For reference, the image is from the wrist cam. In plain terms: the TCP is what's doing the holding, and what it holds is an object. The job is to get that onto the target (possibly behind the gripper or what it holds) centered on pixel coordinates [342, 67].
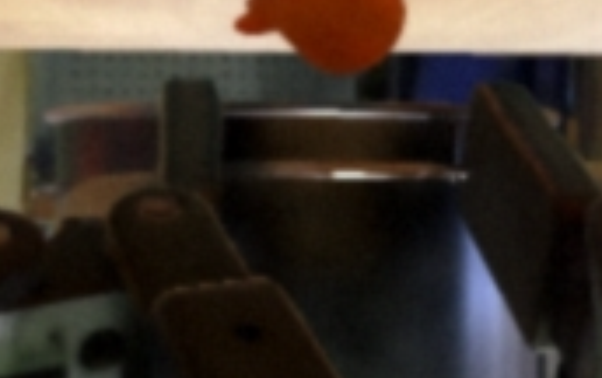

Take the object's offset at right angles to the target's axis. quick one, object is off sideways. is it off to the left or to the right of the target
to the left

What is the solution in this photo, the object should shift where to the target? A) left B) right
B

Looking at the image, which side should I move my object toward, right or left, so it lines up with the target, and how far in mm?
Right, 8.9 mm
